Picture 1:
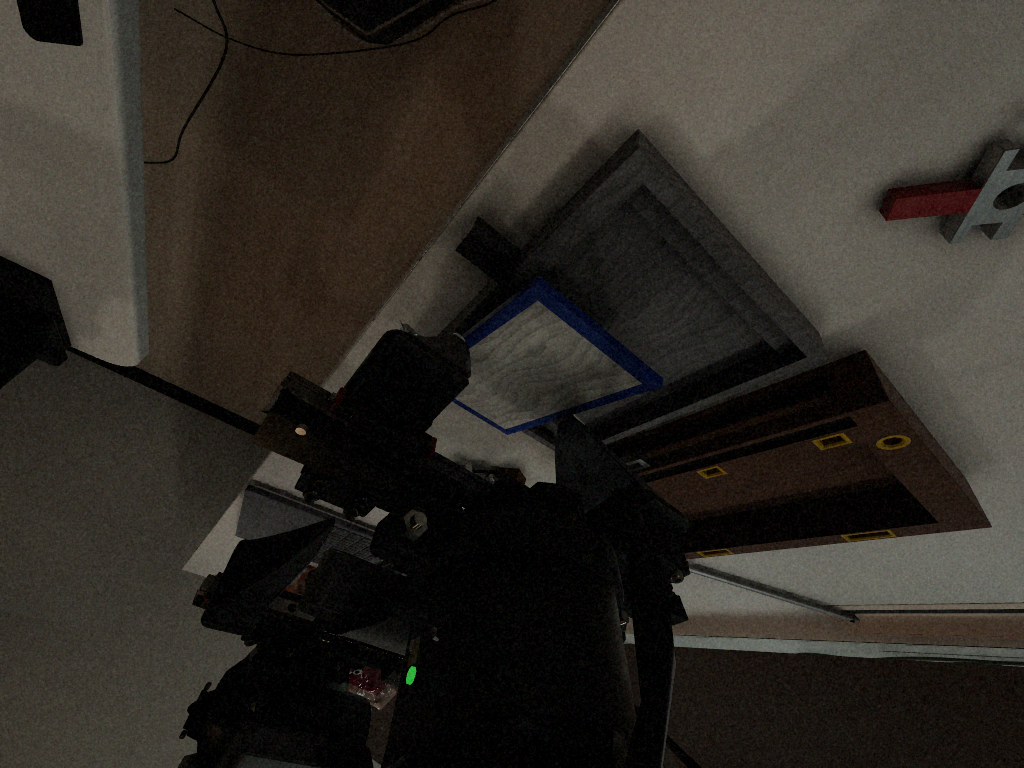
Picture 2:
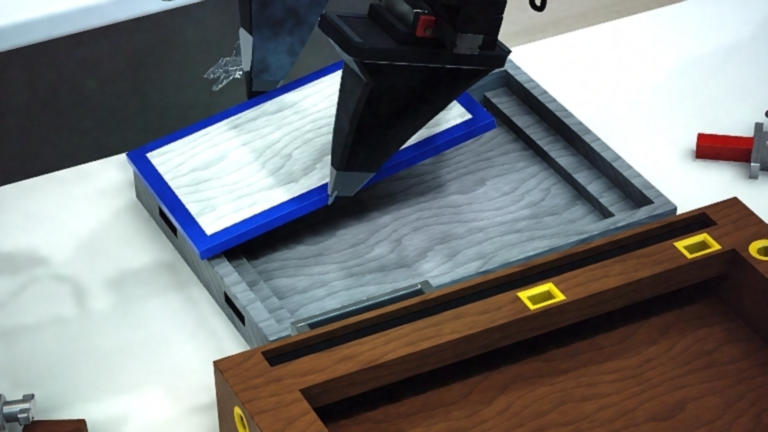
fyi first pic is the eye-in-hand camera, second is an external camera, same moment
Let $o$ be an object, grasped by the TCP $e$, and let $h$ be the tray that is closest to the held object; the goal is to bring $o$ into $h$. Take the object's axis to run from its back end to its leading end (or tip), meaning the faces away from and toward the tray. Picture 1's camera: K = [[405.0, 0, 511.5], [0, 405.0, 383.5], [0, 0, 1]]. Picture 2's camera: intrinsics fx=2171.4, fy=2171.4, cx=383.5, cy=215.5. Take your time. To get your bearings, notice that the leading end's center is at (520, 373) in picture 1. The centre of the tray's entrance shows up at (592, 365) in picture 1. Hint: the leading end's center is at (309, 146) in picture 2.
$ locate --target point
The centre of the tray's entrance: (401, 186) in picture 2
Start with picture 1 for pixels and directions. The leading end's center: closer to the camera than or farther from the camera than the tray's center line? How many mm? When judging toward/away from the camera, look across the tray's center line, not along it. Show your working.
Picture 1: leading end at (520, 373), tray at (592, 365)
Picture 2: leading end at (309, 146), tray at (401, 186)
Let g be the gap along the axis, d the offset away from picture 1's camera, and s the offset to the right in picture 1
s ≈ -35.4 mm
In picture 1 it looks 7.5 mm out along the axis: 0.74 g + 0.67 d + 0.08 s = 7.5
In picture 2 it looks 15.8 mm out along the axis: 0.83 g - 0.49 d - 0.26 s = 15.8
Solving: g = 10.3 mm, d = 4.0 mm
=> Farther, 4.0 mm
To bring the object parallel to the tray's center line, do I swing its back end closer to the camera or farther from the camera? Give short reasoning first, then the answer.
If it were straight, the object would be seen about 50° from end-on
It's seen about 58° from end-on
Its back end leans 58 - 50 = 8° farther from the camera, so its leading end points closer to the camera
=> Closer
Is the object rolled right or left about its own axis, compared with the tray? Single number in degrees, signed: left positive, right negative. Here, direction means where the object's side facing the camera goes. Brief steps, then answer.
Across its leading end, its midline runs from (462, 334) to (570, 408)
Matched to the tray, that would run from (462, 334) to (571, 408)
So it's rolled about 1° right
=> -1
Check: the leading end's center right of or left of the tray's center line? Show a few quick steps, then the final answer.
Leading end at (520, 373), tray at (592, 365)
Gap along the axis ≈ 10.3 mm
Pushed straight in, it lands at (523, 359)
Its miss has a component of 69.0 px left
Scale that way ≈ 1.95 px/mm
Offset = 69.0 / 1.95 = 35.4 mm
=> Left
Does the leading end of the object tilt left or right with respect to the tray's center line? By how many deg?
Right, 6 degrees
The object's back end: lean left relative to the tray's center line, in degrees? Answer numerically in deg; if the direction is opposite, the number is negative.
6
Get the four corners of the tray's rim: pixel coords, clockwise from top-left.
(433, 372), (643, 181), (808, 357), (568, 454)
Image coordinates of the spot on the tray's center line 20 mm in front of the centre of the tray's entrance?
(589, 396)
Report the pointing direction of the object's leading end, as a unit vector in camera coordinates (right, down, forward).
[0.30, -0.81, 0.50]
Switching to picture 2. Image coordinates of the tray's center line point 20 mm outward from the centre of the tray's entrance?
(400, 140)
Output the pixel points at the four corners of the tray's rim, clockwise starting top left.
(155, 170), (505, 68), (656, 203), (278, 326)
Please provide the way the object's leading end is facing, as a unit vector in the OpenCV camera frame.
[0.17, 0.77, 0.61]
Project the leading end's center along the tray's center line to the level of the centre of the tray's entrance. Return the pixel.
(311, 169)
